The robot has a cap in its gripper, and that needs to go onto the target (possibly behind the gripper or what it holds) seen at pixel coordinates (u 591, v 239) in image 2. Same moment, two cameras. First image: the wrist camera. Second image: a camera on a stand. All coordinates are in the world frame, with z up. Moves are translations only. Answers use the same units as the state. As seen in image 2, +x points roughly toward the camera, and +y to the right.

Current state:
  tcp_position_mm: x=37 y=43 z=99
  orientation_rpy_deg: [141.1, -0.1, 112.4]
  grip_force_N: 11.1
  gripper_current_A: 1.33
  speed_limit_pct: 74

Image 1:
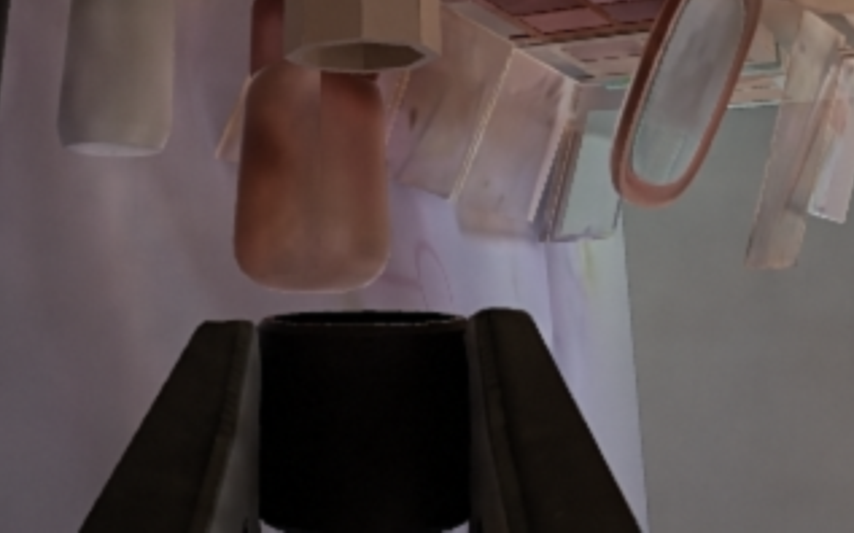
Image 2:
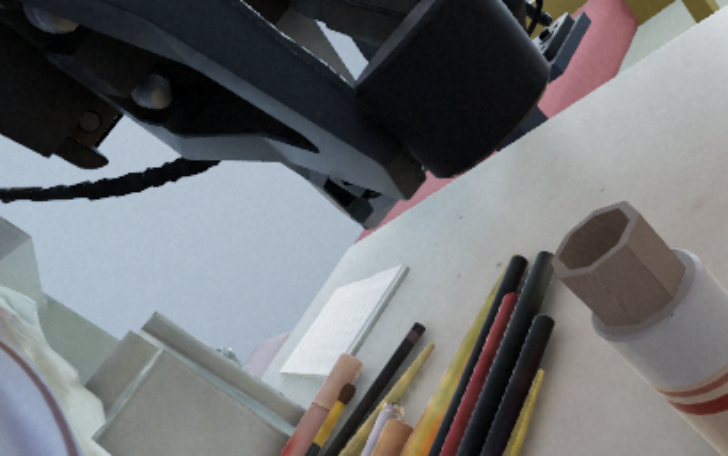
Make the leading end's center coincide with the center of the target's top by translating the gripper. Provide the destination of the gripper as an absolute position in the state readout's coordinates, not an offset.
x=36 y=42 z=75
